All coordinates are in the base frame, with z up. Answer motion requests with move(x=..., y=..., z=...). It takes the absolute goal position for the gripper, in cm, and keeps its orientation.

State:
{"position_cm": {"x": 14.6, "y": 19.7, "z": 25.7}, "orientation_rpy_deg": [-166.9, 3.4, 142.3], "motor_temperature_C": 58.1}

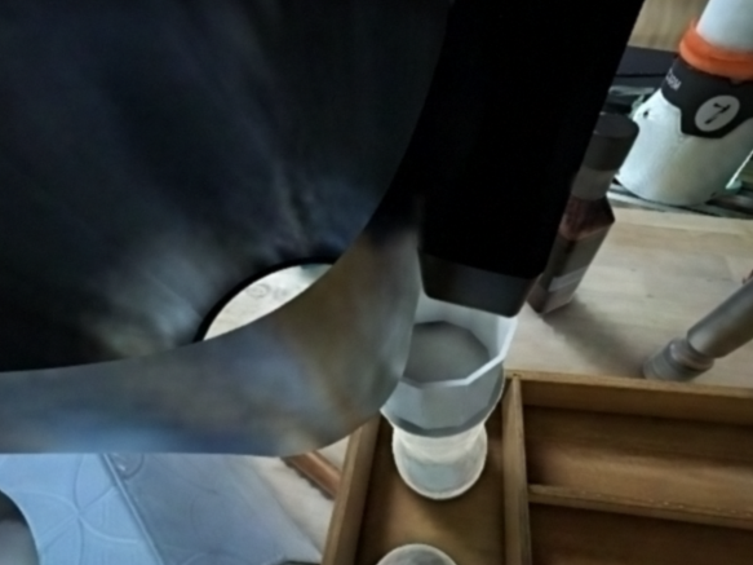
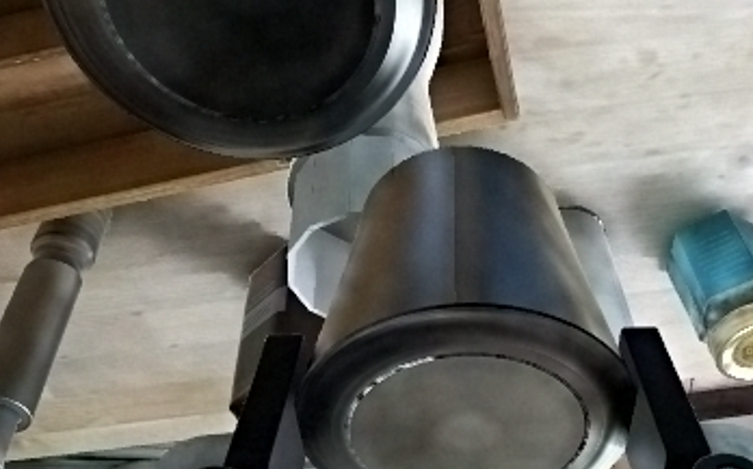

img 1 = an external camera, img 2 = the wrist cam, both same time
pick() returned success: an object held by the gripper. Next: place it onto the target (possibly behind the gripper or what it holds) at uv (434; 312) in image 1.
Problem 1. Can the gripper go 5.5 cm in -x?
move(x=9.1, y=19.7, z=25.7)
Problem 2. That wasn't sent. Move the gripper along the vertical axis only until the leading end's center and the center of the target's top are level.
move(x=14.6, y=19.7, z=24.8)
